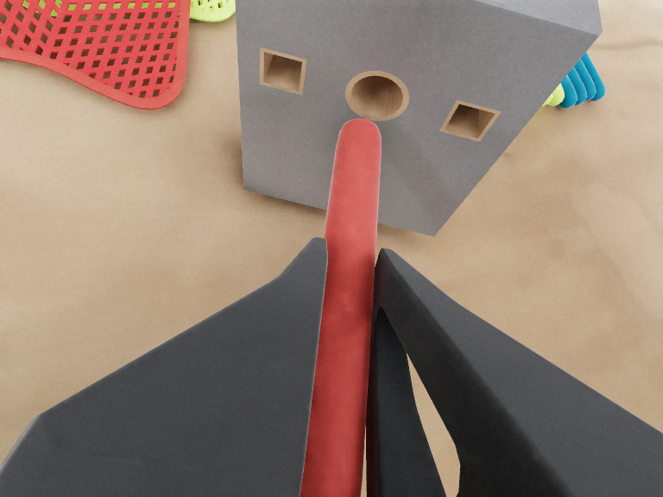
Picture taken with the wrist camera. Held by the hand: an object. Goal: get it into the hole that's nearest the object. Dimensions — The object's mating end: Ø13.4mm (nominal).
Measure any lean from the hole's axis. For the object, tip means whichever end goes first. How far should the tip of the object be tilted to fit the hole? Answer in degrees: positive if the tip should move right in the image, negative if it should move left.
+5°
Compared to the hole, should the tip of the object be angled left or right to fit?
Right.
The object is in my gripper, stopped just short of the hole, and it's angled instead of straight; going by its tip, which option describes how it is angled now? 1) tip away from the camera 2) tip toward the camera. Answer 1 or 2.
1
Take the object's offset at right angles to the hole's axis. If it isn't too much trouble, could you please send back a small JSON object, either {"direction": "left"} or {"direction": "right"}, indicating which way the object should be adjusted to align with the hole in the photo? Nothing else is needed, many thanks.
{"direction": "right"}
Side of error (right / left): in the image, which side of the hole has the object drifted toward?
Left
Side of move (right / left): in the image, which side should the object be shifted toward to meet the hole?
Right
